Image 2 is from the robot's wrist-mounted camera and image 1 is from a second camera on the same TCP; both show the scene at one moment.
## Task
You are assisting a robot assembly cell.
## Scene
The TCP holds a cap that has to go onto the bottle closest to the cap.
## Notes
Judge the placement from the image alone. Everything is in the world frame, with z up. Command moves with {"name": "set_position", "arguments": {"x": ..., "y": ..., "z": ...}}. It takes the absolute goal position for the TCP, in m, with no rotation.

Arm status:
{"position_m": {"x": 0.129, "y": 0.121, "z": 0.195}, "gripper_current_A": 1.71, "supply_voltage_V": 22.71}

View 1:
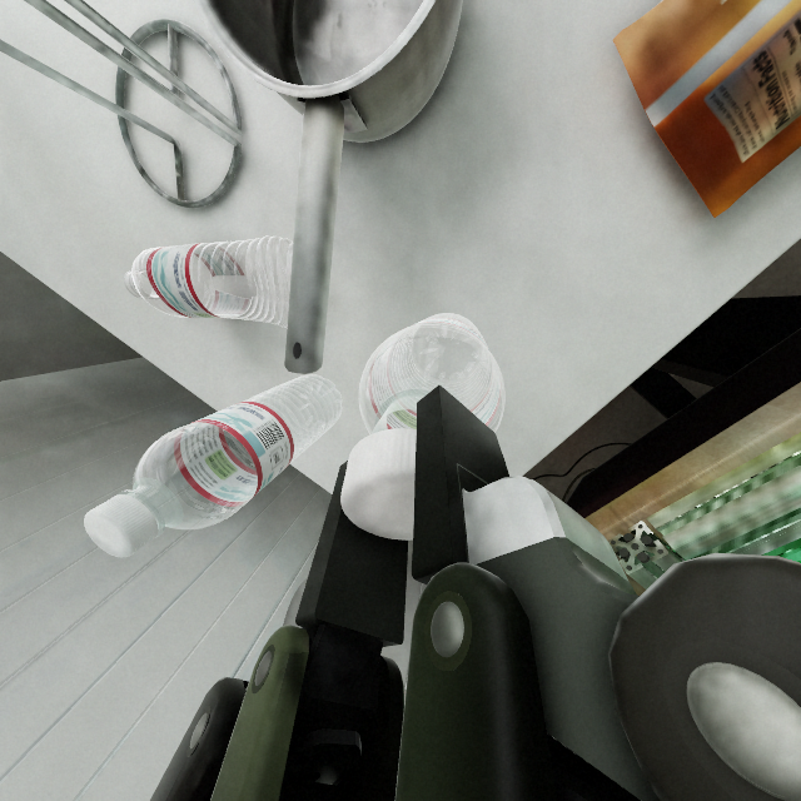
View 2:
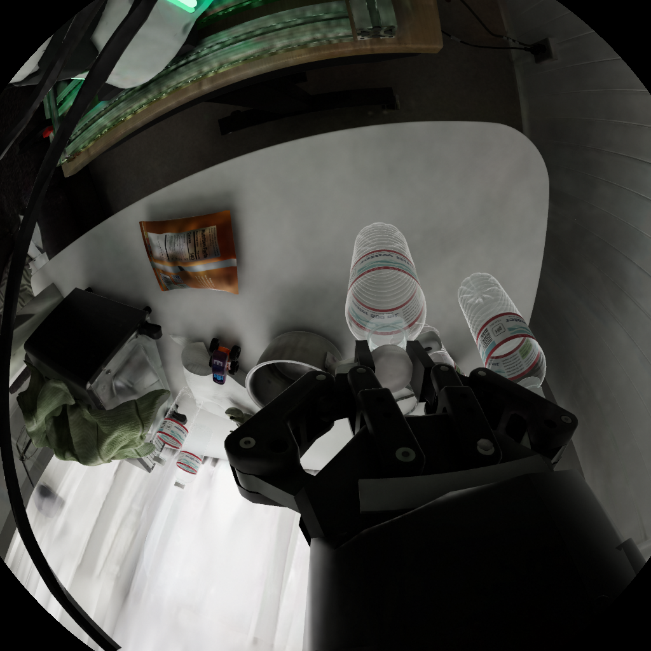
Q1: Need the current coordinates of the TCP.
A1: {"x": 0.129, "y": 0.121, "z": 0.195}
